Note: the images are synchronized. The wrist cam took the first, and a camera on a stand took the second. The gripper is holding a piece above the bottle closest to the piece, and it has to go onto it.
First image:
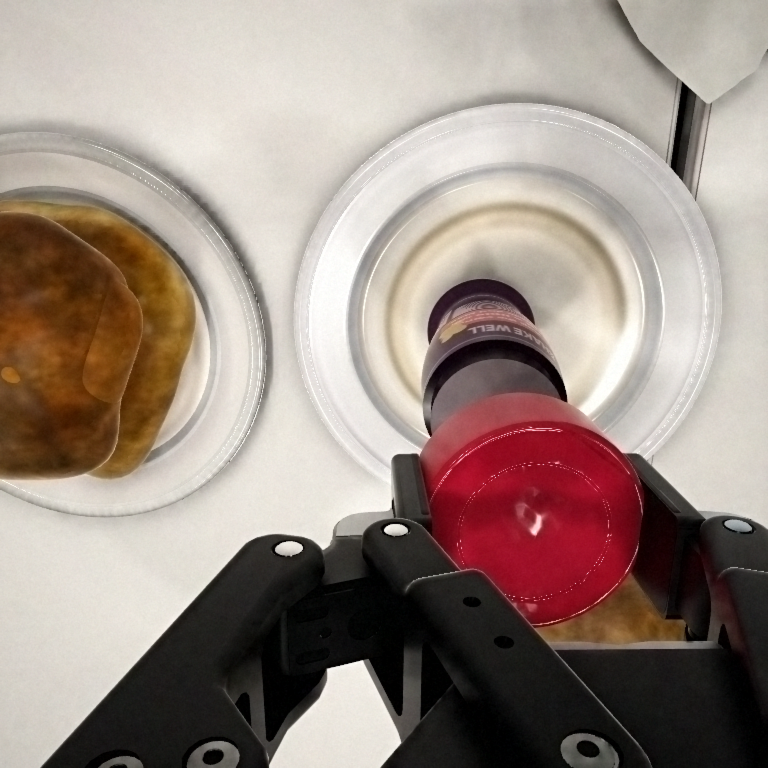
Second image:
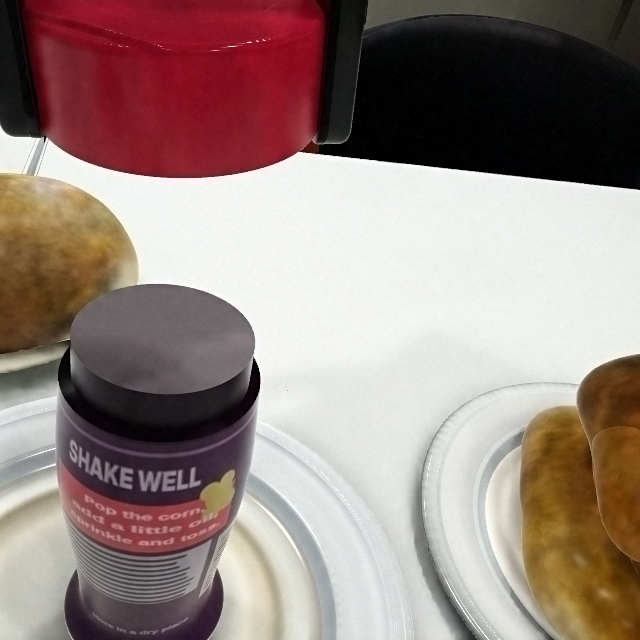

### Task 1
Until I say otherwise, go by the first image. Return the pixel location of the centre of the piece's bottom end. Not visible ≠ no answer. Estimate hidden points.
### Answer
[513, 489]

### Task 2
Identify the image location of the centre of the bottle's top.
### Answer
[496, 422]

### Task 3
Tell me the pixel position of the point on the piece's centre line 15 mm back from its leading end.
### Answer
[528, 519]

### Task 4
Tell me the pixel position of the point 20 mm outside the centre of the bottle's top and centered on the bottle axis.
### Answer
[501, 449]

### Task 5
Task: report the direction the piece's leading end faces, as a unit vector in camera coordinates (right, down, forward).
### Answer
[-0.03, -0.30, 0.95]

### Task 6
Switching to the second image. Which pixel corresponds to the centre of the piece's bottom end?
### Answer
[183, 114]

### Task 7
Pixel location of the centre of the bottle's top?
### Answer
[165, 333]

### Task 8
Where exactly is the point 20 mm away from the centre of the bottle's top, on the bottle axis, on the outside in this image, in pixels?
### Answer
[170, 259]

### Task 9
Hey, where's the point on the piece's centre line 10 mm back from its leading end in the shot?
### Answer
[181, 59]

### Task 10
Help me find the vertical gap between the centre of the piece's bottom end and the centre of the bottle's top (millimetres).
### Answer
54.5 mm

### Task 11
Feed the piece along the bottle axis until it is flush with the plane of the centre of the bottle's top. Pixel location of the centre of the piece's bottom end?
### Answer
[166, 348]

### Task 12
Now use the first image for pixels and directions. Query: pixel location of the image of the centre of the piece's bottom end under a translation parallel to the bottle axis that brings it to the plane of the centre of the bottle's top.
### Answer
[497, 405]

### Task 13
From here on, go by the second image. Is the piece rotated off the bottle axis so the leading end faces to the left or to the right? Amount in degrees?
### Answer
Right, 6°

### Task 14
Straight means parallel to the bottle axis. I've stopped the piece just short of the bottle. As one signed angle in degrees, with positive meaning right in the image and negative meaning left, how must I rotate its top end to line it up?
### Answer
6°

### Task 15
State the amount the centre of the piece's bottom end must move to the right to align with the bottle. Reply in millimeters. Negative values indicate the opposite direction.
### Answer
-0.5

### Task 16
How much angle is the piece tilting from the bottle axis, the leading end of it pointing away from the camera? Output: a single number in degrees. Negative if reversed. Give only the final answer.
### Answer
3

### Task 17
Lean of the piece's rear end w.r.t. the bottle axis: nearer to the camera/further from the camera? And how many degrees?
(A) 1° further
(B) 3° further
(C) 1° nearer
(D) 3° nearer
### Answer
D

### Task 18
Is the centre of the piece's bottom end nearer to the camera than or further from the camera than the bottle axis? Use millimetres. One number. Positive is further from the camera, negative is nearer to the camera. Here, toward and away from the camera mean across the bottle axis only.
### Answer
-5.6

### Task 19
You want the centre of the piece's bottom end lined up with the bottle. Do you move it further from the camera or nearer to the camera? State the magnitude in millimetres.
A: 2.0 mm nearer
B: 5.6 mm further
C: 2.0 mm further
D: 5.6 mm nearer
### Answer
B
